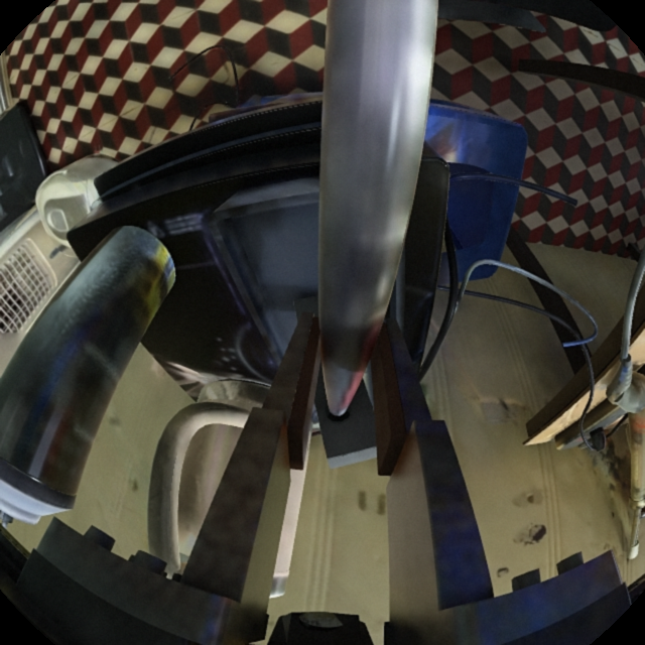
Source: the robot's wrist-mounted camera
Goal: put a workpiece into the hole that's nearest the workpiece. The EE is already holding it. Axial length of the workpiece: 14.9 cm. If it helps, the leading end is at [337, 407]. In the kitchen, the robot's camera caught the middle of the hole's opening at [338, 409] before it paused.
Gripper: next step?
Swing the workpiece's rear end 7.1° to the left, pivoting on its leading end. Shift the workpiece 0.5 mm further from the camera. Then slide it straight in.

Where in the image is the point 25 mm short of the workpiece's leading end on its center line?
[342, 377]

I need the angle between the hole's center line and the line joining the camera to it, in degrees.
25.2

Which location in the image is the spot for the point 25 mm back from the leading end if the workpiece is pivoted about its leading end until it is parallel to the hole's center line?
[333, 378]

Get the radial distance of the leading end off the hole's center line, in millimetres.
0.5
